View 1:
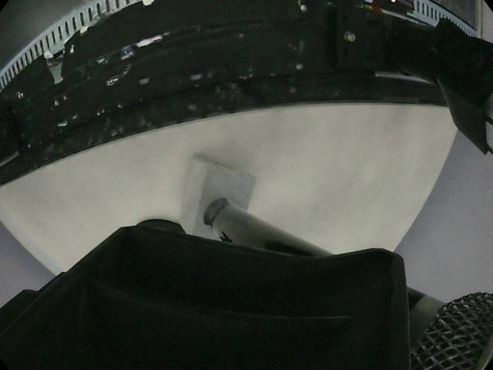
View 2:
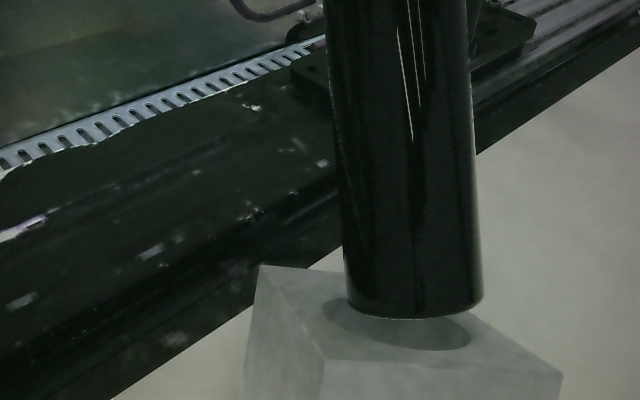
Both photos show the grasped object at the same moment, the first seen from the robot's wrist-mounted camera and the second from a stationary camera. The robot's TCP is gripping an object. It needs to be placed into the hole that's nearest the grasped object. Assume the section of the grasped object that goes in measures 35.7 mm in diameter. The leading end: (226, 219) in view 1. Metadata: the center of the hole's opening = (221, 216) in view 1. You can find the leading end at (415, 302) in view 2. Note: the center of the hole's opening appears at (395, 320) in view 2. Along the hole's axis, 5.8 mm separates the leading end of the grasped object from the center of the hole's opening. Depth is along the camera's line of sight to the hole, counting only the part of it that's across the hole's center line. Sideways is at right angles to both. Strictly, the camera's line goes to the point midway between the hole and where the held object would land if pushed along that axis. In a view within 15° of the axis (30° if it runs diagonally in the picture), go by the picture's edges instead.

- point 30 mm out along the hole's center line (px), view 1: (235, 227)
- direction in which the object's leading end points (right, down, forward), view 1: [-0.35, -0.07, 0.93]
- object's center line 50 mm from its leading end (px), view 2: (400, 110)
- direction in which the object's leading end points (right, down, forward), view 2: [0.08, 0.99, 0.07]
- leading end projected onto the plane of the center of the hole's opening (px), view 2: (410, 324)
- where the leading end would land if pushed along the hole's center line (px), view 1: (224, 217)
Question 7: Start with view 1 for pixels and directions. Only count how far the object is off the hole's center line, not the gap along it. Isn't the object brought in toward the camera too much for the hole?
No
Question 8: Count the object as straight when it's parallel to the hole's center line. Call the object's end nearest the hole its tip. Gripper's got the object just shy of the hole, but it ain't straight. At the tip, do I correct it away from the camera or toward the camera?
Toward
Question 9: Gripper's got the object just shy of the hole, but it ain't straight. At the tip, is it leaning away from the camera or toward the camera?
Away
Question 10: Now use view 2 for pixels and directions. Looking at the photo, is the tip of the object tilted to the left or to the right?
To the right.
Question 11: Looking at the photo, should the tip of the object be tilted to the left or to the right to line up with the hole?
To the left.
